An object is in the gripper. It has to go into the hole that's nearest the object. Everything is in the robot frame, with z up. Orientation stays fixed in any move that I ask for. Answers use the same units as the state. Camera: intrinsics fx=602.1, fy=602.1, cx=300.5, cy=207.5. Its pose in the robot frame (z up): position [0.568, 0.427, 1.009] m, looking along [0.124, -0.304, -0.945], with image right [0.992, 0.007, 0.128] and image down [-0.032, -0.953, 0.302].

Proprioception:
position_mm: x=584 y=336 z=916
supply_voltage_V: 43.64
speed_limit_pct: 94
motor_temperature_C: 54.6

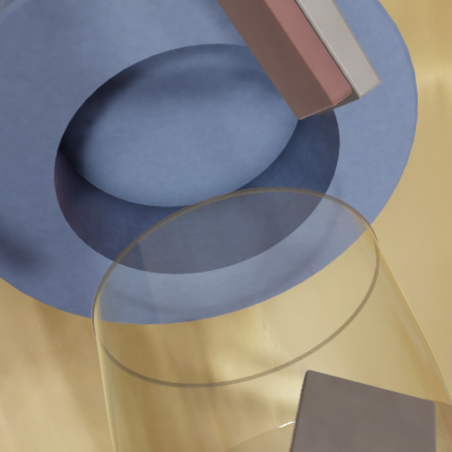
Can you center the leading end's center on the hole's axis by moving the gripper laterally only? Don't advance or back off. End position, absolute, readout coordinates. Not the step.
x=582 y=351 z=924
